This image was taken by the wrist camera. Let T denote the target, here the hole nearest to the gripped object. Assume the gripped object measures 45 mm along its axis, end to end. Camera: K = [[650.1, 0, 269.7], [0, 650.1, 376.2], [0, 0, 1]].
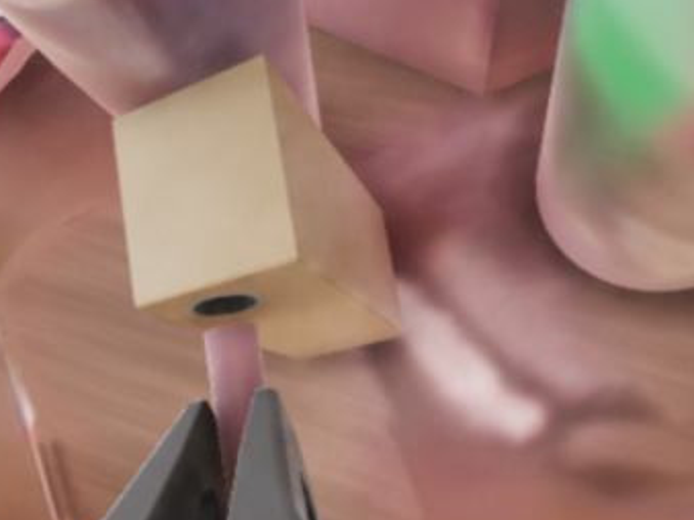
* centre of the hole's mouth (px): (225, 305)
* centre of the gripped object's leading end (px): (230, 330)
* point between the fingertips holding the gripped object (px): (242, 416)
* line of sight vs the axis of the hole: 74°
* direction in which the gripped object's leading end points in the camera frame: [-0.15, -0.97, 0.16]
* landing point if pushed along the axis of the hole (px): (227, 312)
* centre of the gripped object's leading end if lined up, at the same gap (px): (227, 324)
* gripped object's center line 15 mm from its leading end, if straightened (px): (242, 411)
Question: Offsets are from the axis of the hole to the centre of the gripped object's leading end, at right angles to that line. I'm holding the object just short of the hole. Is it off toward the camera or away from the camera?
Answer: It's off away from the camera.
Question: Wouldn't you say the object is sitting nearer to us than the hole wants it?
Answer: No
